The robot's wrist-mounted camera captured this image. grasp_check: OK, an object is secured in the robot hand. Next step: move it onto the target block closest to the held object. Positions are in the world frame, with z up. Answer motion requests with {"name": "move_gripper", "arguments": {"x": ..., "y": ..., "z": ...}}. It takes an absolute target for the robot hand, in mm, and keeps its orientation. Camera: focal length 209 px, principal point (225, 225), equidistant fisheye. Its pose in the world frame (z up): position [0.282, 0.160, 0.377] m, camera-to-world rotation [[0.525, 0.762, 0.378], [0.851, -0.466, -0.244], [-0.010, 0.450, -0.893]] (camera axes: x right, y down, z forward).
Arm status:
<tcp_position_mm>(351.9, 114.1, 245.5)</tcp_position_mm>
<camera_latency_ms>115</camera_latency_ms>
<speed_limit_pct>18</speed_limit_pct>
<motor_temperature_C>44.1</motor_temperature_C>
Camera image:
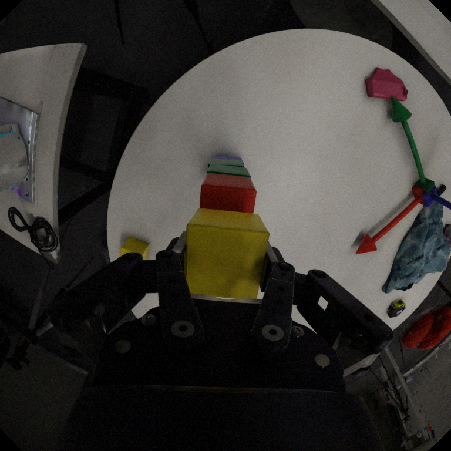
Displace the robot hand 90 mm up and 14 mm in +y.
{"name": "move_gripper", "arguments": {"x": 351.9, "y": 128.1, "z": 335.5}}

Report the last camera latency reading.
115 ms

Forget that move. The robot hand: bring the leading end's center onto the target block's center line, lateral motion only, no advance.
{"name": "move_gripper", "arguments": {"x": 340.7, "y": 121.8, "z": 245.5}}
